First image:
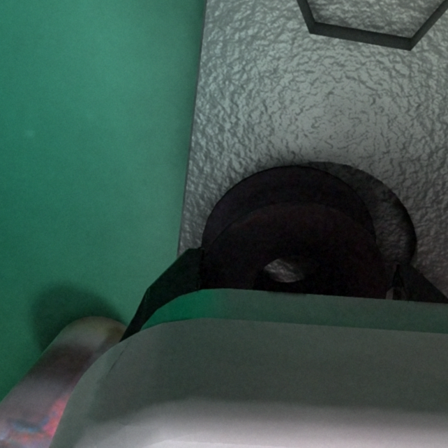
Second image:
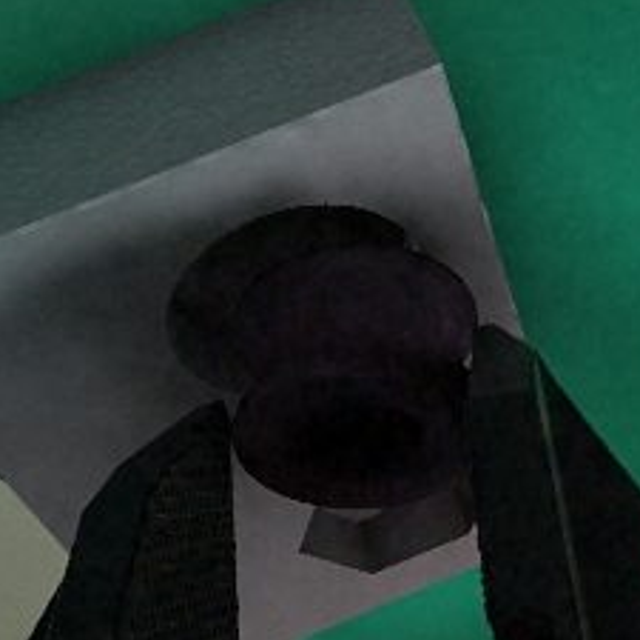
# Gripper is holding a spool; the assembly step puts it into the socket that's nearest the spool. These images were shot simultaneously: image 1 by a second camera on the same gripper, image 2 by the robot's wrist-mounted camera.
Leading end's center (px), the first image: (288, 248)
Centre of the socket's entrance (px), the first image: (323, 251)
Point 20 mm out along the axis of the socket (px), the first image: (311, 302)
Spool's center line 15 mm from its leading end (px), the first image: (295, 288)
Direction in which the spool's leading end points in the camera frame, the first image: [-0.08, -0.39, 0.92]
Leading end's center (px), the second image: (355, 325)
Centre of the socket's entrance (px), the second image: (299, 305)
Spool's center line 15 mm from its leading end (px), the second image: (361, 429)
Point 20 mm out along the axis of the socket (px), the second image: (333, 432)
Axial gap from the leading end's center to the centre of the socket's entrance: 5.2 mm
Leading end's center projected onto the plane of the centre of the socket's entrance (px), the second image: (346, 295)
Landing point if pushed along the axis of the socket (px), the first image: (292, 236)
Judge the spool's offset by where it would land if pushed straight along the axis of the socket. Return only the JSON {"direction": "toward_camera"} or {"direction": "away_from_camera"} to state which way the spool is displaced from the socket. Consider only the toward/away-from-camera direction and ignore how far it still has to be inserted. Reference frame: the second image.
{"direction": "away_from_camera"}
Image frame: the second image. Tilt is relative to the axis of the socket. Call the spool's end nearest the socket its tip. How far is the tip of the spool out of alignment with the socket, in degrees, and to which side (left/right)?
12 degrees, right
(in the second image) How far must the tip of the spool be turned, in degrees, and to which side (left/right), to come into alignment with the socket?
12 degrees, left
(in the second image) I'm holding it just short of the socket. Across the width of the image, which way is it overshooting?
To the right.
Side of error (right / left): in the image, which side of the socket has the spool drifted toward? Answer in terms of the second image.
Right
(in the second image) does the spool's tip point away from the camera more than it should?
no
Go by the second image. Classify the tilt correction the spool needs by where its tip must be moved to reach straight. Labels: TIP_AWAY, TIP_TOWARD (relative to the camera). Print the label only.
TIP_AWAY
